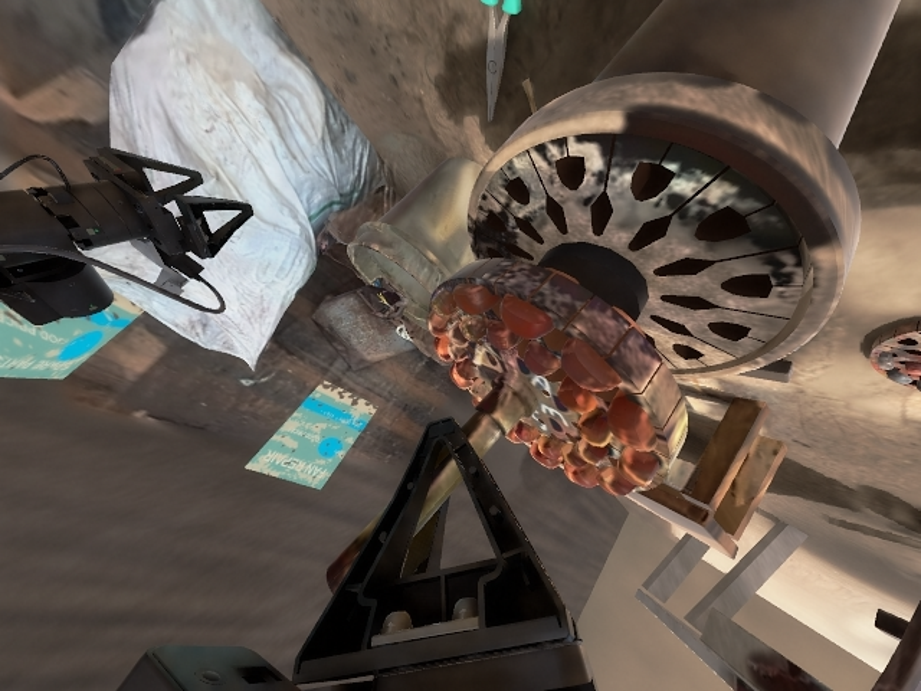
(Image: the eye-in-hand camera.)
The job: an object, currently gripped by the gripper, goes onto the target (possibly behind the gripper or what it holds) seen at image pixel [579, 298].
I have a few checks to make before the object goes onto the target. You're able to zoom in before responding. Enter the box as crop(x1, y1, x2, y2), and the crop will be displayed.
crop(440, 150, 790, 500)
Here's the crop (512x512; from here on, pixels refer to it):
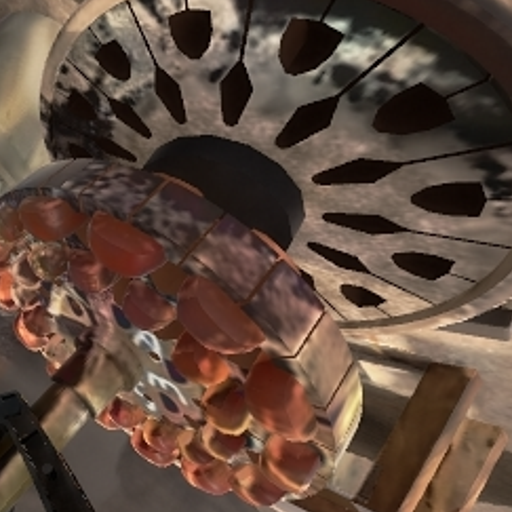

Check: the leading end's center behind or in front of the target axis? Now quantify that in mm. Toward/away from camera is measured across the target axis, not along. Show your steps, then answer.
Leading end at (149, 312), target at (203, 217)
Gap along the axis ≈ 39.4 mm
Pushed straight on, it lands at (200, 234)
Its miss has a component of 16.2 px away from the viewer
Scale that way ≈ 1.52 px/mm
Offset = 16.2 / 1.52 = 10.7 mm
Answer: Behind, 10.7 mm

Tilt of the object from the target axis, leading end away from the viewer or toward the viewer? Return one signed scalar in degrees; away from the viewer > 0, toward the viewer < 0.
10

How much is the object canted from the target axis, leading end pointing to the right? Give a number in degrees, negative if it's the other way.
8
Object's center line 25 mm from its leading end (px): (107, 358)
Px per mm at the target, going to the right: 2.8
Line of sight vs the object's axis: 60 deg
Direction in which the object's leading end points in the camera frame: [0.69, -0.62, 0.36]
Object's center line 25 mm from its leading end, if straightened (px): (113, 367)
